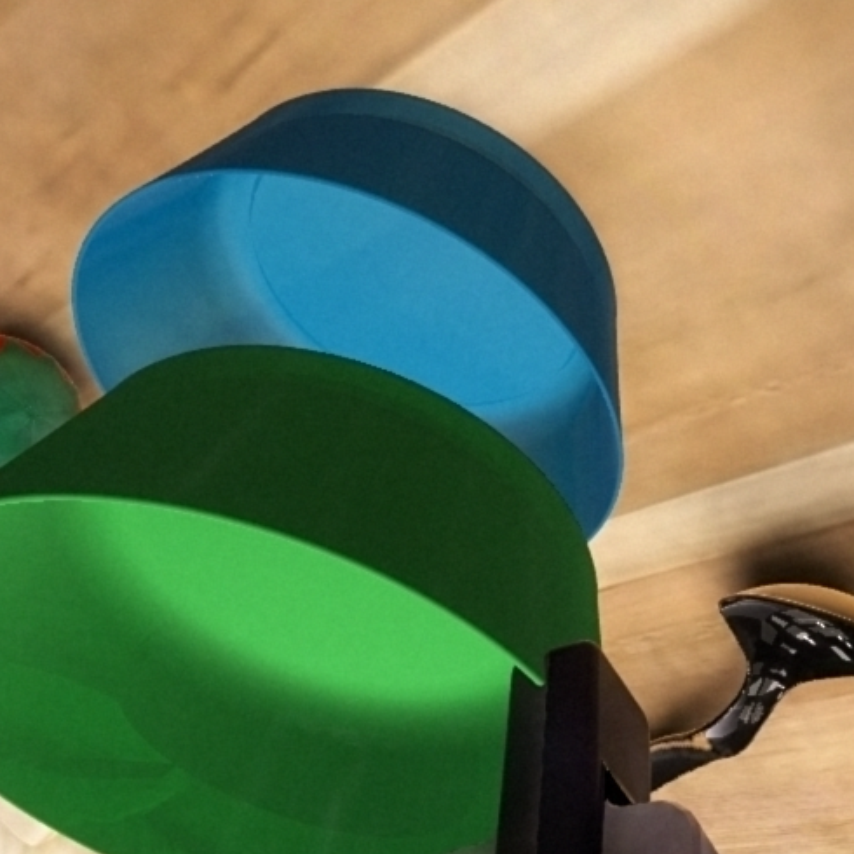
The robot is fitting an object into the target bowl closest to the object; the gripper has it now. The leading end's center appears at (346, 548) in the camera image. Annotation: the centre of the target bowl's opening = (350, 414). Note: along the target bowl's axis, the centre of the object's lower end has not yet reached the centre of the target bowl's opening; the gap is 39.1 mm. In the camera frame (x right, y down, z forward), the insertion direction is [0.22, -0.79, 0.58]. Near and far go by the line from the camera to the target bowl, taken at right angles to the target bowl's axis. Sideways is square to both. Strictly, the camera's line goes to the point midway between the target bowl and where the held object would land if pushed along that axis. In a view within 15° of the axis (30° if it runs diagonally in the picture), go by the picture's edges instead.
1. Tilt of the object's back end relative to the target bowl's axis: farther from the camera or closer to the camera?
closer
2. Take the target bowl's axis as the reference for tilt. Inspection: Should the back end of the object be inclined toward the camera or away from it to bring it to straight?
The back end should be inclined 5.8° away from the camera.
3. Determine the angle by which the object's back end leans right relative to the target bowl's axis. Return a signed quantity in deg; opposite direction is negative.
+0.1
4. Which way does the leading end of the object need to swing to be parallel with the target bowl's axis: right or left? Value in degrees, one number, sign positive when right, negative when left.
+0.1
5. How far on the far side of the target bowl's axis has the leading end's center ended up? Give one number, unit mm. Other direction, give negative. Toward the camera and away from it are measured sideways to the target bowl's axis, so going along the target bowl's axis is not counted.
-12.7
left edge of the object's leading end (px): (94, 435)
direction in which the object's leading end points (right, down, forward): [0.17, -0.74, 0.65]
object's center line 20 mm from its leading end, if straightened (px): (306, 636)
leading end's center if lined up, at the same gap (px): (279, 556)
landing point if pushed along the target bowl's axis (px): (412, 402)
